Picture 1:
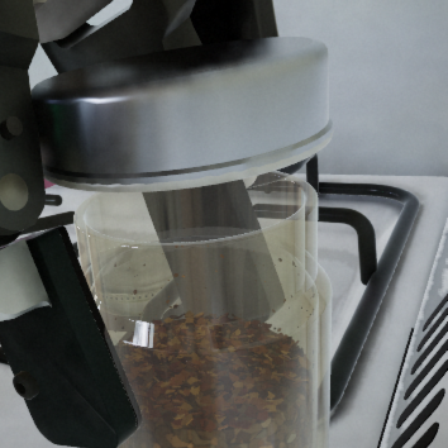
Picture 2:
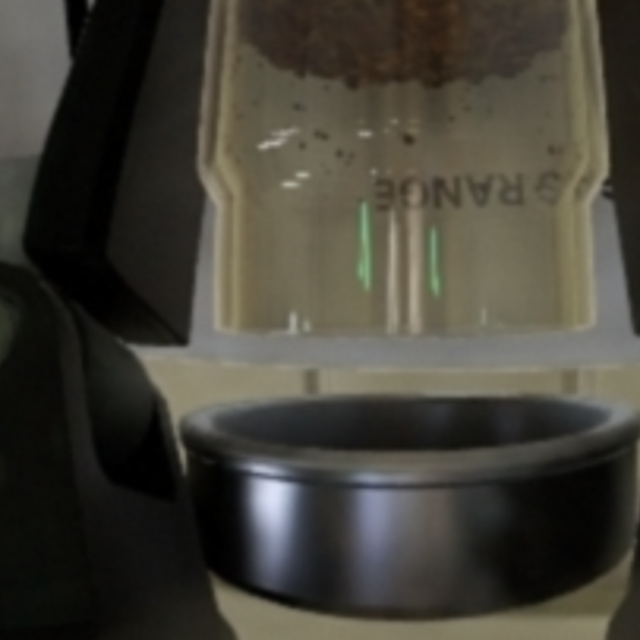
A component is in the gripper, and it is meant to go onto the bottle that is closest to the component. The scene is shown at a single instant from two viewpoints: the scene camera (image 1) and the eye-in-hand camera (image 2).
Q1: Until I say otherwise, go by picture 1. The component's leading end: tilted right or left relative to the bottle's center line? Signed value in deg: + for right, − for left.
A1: 1
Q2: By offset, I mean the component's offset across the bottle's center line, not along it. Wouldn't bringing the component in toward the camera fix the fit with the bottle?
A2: Yes
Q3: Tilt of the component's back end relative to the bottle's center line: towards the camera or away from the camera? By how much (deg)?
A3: away, 1 deg
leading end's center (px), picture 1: (176, 148)
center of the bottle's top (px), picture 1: (189, 199)
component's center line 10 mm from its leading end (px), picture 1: (171, 86)
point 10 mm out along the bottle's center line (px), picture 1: (184, 140)
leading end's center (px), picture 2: (410, 414)
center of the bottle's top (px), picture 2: (404, 331)
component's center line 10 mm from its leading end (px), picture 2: (412, 508)
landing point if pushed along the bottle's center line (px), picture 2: (409, 332)
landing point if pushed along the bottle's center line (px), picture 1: (181, 197)
